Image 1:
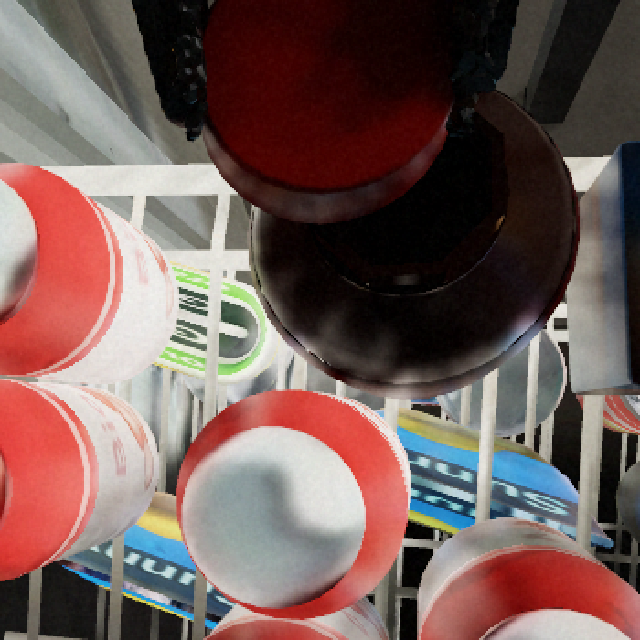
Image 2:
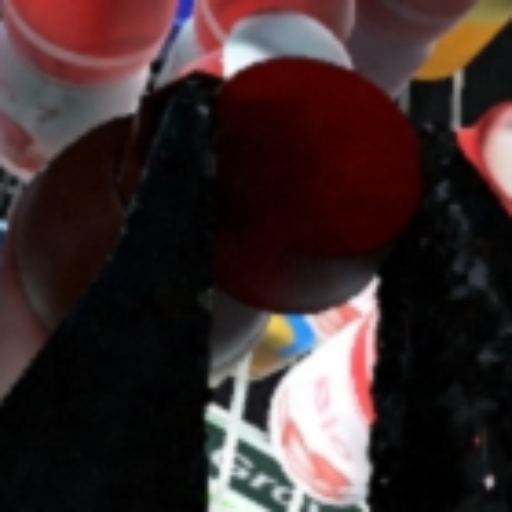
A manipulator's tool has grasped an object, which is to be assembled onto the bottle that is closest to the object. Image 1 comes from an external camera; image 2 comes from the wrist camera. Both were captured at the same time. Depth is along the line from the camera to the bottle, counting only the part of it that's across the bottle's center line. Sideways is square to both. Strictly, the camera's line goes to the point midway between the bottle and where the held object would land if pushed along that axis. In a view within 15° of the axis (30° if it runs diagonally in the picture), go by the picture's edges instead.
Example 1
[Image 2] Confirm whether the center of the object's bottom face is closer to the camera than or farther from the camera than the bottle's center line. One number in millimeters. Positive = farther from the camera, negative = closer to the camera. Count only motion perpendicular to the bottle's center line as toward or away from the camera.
-5.6
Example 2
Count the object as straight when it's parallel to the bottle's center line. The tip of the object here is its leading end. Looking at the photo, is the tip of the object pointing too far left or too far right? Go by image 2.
It's pointing too far right.
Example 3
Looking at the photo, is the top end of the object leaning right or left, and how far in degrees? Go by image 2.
Left, 5.0°
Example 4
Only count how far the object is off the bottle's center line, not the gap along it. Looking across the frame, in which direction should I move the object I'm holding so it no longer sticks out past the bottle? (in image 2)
To the left.
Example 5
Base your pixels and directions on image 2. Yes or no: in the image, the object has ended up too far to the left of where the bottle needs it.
No
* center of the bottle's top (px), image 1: (405, 183)
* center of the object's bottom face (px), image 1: (324, 96)
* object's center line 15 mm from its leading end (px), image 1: (325, 62)
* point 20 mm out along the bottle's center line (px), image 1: (403, 148)
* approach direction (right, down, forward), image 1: [0.30, -0.02, 0.95]
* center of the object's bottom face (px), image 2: (283, 207)
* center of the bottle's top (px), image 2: (217, 141)
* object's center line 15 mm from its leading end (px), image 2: (316, 151)
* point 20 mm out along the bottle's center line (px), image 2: (263, 64)
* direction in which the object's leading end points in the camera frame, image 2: [-0.28, 0.51, 0.81]
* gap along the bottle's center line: 4.5 mm
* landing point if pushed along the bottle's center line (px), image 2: (272, 221)
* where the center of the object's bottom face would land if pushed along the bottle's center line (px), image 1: (326, 106)
